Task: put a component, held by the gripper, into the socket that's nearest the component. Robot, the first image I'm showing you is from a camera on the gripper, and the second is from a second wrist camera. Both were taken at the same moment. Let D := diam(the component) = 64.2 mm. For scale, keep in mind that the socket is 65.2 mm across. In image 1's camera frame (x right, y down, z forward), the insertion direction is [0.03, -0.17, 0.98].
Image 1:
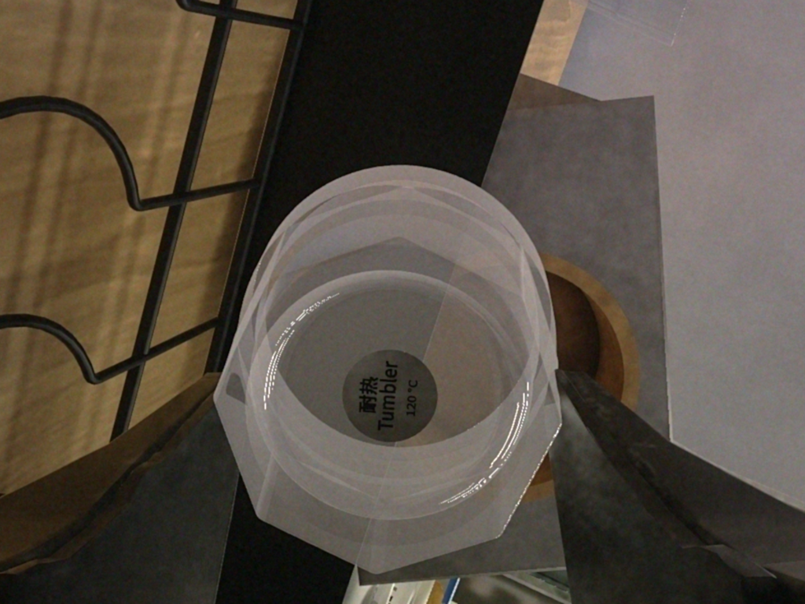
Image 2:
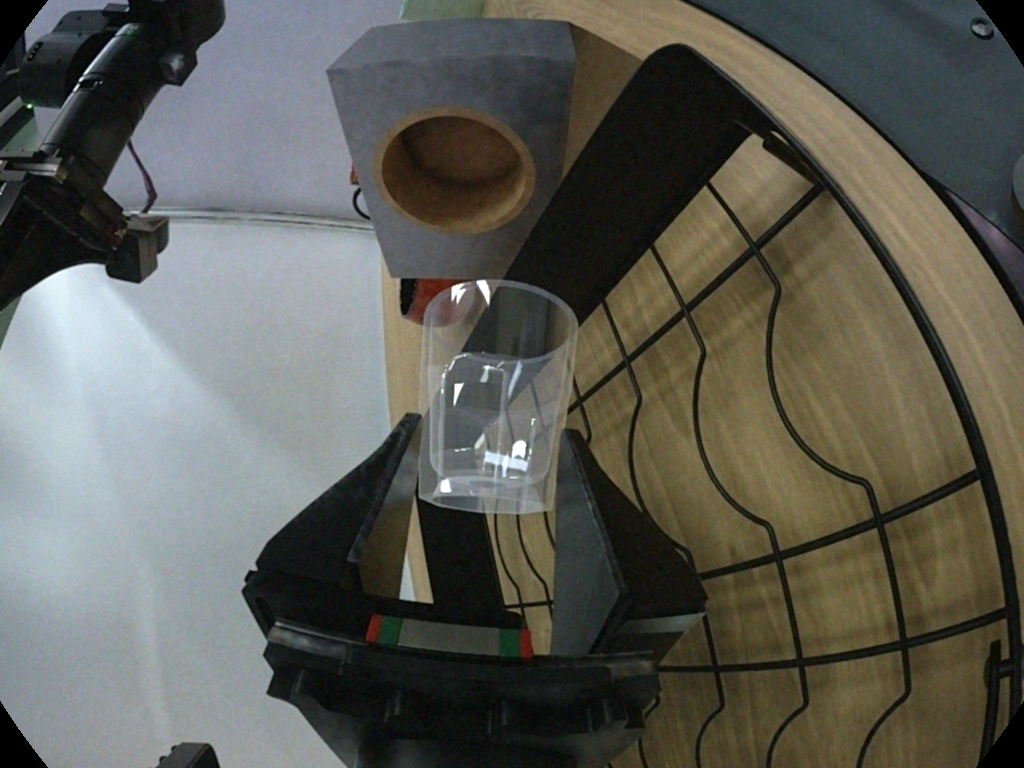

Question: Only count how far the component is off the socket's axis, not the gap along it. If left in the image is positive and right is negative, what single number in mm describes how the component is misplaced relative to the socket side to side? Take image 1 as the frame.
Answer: +28 mm
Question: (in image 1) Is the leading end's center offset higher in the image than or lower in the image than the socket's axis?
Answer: higher
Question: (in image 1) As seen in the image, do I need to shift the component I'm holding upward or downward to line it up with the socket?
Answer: downward
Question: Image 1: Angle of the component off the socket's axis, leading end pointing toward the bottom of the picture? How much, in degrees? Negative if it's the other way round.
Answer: 1
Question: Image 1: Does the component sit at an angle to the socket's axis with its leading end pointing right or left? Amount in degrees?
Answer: 1 deg left
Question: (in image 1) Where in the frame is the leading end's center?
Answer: [400, 316]
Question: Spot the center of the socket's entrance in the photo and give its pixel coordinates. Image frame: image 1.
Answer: [508, 379]
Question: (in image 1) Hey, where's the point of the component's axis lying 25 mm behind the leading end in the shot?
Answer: [397, 340]
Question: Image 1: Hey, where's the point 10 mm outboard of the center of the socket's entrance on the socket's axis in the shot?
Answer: [511, 388]
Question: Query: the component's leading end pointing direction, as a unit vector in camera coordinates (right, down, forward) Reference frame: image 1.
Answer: [0.02, -0.16, 0.99]
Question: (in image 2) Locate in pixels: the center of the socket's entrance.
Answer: [452, 177]
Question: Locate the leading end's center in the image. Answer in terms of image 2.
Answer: [500, 328]
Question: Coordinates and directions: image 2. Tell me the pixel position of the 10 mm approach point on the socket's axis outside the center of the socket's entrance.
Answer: [448, 191]
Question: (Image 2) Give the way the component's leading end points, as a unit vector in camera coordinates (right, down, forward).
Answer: [0.06, -0.91, 0.41]
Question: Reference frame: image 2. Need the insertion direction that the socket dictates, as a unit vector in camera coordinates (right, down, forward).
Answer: [0.05, -0.90, 0.42]
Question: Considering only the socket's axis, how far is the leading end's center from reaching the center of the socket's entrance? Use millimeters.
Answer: 60 mm
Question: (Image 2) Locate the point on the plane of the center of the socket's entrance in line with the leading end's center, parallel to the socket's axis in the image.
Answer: [508, 228]
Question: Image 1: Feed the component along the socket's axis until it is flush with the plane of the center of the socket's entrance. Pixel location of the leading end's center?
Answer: [407, 276]
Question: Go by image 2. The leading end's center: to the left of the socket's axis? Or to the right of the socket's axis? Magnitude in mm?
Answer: 30 mm right
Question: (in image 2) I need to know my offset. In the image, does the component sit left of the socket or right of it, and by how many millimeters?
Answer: Right of it, 30 mm
